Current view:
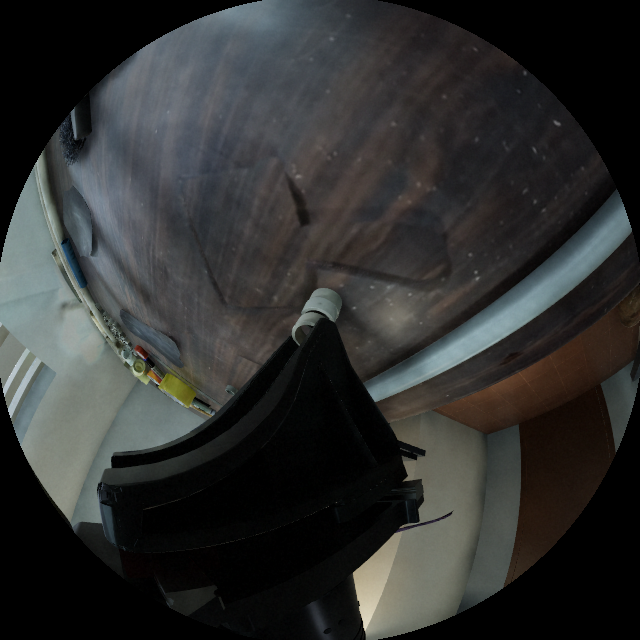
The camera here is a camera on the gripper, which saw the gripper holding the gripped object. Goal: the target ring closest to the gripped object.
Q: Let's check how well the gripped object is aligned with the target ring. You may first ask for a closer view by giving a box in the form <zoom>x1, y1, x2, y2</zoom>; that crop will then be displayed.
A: <zoom>270, 280, 370, 380</zoom>
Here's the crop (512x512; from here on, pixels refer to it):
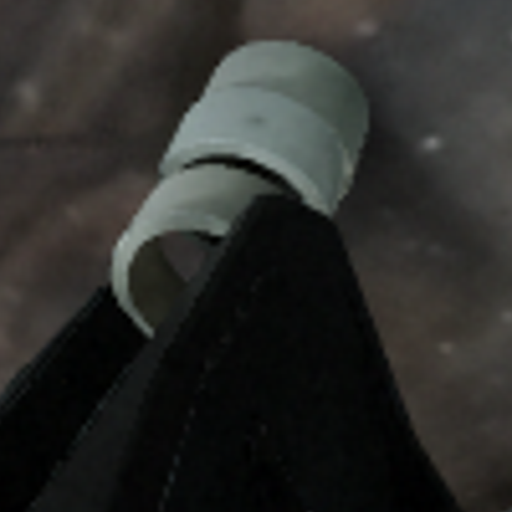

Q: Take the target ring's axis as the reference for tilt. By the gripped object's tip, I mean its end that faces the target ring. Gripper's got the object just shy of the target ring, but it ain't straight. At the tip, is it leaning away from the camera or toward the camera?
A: Away

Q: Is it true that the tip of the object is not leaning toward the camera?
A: Yes

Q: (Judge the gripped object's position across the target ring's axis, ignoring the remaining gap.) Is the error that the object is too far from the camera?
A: Yes

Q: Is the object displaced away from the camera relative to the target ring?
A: Yes
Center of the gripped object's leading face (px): (228, 243)
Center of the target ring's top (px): (240, 208)
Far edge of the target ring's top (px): (219, 260)
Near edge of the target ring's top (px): (264, 150)
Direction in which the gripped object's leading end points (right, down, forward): [0.27, -0.52, 0.81]
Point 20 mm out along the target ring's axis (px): (186, 340)
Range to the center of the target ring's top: 13.4 cm
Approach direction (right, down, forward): [0.28, -0.70, 0.66]
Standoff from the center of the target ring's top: 0.0038 m
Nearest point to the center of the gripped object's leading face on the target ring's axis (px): (230, 231)
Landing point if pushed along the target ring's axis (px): (237, 220)
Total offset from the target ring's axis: 0.0021 m
